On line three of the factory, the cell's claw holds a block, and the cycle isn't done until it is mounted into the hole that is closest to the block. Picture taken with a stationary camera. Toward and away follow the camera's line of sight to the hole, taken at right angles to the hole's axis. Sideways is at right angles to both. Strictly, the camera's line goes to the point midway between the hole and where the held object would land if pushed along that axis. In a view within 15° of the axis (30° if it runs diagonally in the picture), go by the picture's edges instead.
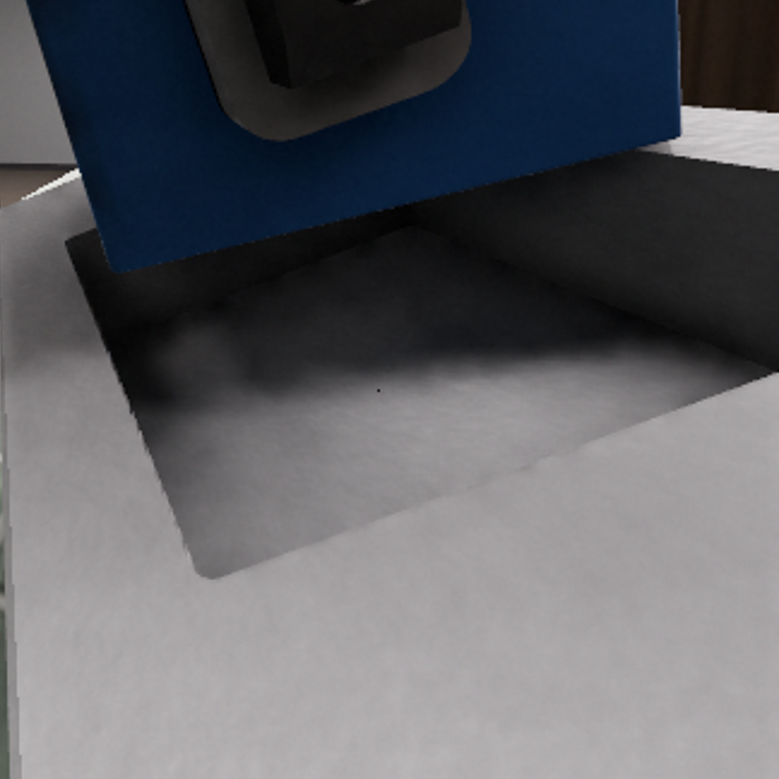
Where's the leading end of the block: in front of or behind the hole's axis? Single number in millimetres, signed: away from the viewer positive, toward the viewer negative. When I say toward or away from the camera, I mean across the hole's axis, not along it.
28.2
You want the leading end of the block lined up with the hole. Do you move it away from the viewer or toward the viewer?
toward
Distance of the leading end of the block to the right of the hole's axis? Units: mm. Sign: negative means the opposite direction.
-4.4
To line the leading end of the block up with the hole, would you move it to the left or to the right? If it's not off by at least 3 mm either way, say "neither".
right
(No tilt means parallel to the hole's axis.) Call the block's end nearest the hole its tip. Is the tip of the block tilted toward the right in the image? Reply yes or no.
no
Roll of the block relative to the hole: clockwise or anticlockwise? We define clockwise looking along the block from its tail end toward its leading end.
clockwise
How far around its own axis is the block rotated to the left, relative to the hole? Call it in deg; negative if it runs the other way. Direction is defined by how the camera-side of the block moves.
9
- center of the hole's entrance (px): (333, 237)
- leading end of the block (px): (270, 147)
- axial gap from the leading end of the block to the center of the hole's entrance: 3.7 mm
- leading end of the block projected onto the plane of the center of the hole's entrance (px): (276, 165)
